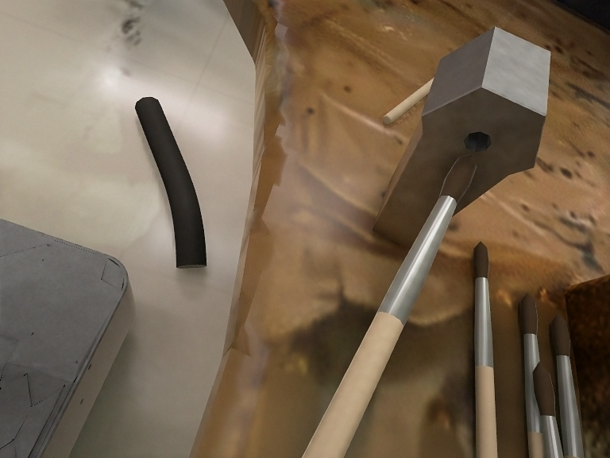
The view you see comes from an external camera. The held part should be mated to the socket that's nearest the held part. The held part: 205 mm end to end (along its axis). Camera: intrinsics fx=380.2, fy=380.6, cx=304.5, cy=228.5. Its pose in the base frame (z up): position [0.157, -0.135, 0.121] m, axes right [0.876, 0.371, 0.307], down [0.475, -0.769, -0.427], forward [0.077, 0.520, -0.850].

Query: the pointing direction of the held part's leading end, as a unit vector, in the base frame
[0.13, 0.99, 0.09]
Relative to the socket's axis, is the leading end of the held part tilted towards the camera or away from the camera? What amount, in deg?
towards, 1 degree
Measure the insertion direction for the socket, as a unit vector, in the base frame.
[0.00, 1.00, 0.00]
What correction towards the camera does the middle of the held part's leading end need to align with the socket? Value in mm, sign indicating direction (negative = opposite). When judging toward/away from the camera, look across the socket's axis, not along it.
2.2
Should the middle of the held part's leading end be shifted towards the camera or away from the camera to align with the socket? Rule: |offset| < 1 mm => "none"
towards
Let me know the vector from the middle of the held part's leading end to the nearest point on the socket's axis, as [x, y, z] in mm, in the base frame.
[-0.2, 0.0, 2.4]
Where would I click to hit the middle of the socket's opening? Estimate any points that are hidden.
(477, 142)
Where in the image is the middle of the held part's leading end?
(470, 154)
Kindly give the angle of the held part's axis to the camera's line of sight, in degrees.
43 degrees
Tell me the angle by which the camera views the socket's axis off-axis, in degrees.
40 degrees
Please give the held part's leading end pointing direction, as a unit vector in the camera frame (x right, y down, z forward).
[0.51, -0.73, 0.45]
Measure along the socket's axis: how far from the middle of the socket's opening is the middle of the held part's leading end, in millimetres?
2.7 mm
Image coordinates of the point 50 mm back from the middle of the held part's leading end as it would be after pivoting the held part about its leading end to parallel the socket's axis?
(434, 320)
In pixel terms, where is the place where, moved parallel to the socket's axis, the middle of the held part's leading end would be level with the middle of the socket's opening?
(472, 147)
